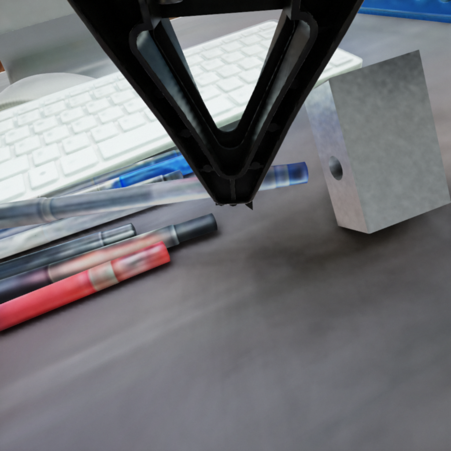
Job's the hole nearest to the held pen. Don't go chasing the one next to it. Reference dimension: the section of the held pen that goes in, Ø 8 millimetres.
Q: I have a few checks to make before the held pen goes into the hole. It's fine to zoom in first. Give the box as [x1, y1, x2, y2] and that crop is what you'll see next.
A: [260, 100, 360, 200]
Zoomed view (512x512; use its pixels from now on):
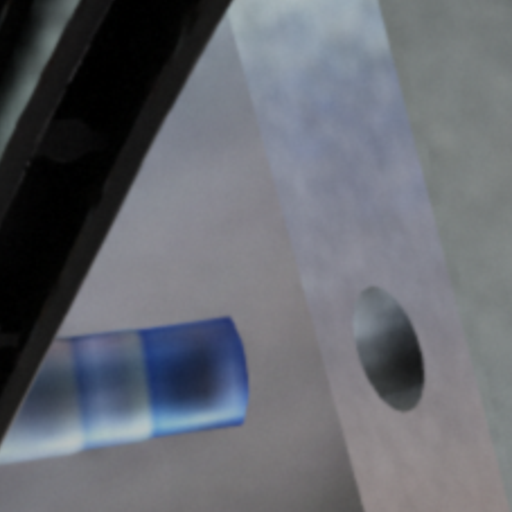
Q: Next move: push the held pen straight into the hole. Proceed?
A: No. Tilt the held pen's tail end 11° down in the image and 14° closer to the camera, pivoting on its leading end. Shift the held pen 2.0 mm down in the image and 1.7 mm farther from the camera. Then guide it straight in.
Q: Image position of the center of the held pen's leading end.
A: (242, 370)
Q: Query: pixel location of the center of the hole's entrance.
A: (387, 349)
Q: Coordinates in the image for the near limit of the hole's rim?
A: (418, 339)
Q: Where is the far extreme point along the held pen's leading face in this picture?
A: (236, 375)
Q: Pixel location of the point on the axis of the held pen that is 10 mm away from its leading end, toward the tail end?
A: (98, 390)
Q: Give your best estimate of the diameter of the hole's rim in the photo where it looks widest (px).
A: 131 px
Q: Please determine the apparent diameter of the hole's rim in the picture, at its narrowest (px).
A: 61 px
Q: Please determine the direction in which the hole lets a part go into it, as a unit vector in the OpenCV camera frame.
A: [0.93, -0.34, 0.12]
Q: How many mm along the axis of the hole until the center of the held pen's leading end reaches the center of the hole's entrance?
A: 11.4 mm
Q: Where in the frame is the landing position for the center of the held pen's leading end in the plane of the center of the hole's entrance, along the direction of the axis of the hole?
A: (389, 318)
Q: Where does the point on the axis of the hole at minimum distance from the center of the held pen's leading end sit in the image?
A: (242, 400)
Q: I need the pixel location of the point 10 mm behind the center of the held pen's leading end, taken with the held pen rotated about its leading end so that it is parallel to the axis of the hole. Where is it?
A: (111, 416)
